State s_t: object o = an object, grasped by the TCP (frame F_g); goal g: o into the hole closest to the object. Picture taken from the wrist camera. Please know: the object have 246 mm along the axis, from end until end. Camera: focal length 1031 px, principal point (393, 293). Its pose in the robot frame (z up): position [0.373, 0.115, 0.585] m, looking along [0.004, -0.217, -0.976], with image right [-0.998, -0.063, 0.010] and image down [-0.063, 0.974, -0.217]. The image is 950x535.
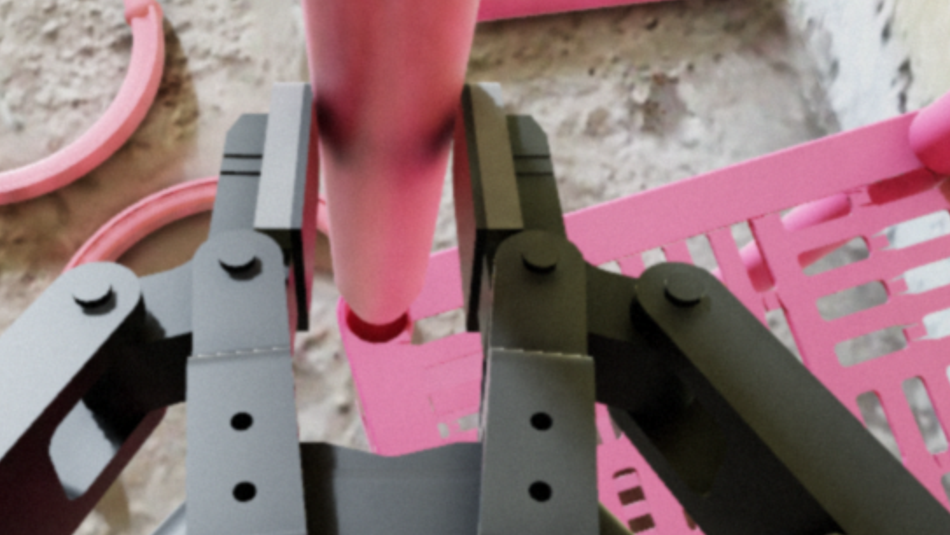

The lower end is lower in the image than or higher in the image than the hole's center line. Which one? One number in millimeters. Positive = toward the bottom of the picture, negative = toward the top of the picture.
+1.6

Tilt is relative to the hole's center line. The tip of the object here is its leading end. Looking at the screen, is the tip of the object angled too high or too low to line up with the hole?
Too low

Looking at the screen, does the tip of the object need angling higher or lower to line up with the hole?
Higher

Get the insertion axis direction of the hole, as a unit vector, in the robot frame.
[0.00, 0.00, -1.00]

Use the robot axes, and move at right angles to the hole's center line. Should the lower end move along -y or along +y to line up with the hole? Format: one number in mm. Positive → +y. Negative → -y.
-1.5

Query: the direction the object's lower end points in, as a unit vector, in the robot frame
[0.01, 0.04, -1.00]

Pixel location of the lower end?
(379, 294)

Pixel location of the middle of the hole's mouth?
(376, 310)

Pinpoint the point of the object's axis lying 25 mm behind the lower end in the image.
(379, 271)

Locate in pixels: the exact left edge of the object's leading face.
(348, 294)

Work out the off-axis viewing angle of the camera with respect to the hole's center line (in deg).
12

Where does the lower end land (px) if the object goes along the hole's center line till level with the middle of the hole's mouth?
(379, 315)

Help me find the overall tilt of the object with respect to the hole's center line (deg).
2

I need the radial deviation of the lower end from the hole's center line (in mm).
1.8
